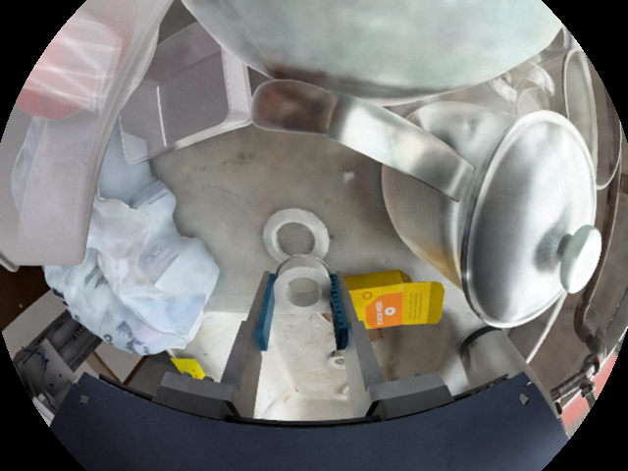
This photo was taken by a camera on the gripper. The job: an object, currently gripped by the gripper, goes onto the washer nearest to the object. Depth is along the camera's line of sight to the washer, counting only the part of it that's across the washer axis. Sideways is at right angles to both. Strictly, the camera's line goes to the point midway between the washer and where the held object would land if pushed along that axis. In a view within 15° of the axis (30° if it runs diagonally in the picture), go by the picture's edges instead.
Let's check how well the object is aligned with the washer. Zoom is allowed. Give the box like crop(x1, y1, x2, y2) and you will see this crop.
crop(220, 160, 400, 340)
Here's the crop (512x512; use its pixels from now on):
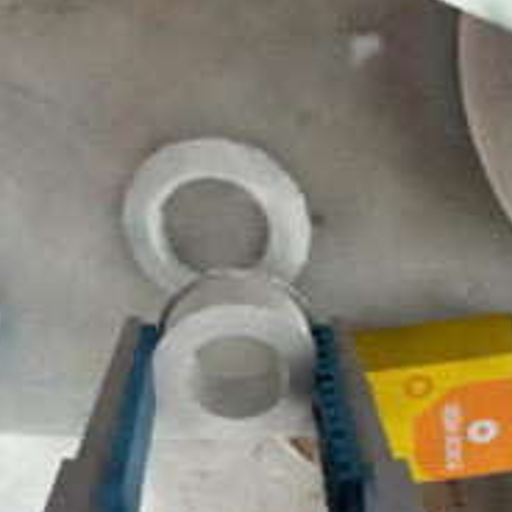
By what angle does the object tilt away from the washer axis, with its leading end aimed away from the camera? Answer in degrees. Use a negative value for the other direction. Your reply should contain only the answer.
+4
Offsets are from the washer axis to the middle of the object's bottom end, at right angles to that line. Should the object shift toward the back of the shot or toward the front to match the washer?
Toward the front
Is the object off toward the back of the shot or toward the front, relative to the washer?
Toward the back
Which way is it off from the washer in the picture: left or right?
Right
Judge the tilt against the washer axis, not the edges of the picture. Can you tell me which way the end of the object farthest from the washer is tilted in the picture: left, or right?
Right
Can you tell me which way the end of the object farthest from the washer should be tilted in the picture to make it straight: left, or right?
Left
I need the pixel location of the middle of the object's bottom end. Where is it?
(236, 339)
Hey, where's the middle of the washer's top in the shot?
(213, 228)
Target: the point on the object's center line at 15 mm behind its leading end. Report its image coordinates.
(236, 378)
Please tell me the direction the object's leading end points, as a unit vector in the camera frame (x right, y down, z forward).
[-0.03, -0.38, 0.92]
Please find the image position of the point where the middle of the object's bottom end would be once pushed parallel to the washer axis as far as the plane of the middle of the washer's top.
(257, 271)
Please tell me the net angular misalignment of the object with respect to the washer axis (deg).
10 degrees
